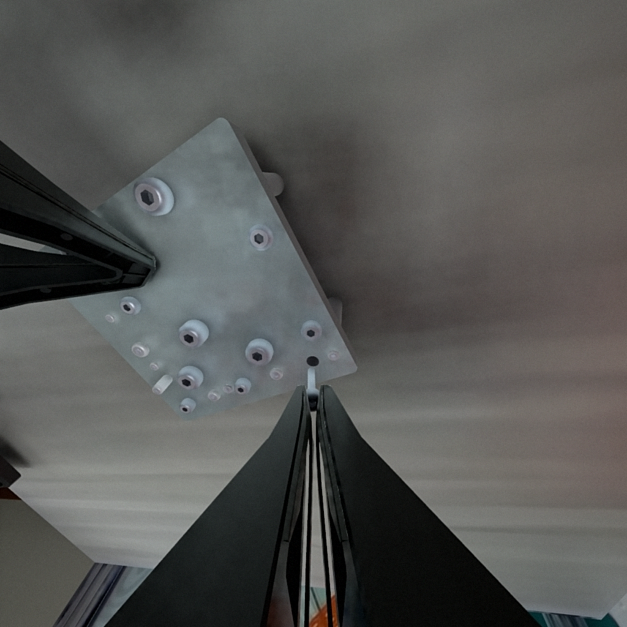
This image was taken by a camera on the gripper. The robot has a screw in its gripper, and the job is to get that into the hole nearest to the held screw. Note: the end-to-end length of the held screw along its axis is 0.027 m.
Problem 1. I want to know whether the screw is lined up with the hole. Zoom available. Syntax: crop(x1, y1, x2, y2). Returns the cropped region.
crop(240, 310, 350, 420)
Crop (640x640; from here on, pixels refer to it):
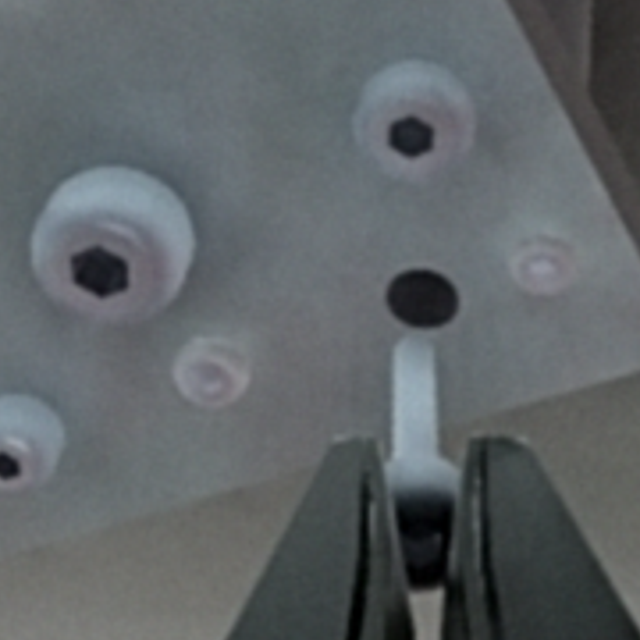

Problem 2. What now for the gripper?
Tilt the screw's rear end 6° left and 14° away from the camera, pivoting on its leading end. Shift the screw 2.8 mm towards the camera. Then guide it straight in.
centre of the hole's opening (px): x=422, y=299
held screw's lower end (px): x=413, y=349
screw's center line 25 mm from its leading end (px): x=417, y=524
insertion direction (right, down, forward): [0.12, -0.46, 0.88]
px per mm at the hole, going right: 12.0
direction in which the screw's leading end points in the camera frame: [-0.02, -0.25, 0.97]
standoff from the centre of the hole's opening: 3.2 mm
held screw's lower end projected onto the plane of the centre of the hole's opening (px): x=418, y=324
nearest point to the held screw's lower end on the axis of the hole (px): x=417, y=323
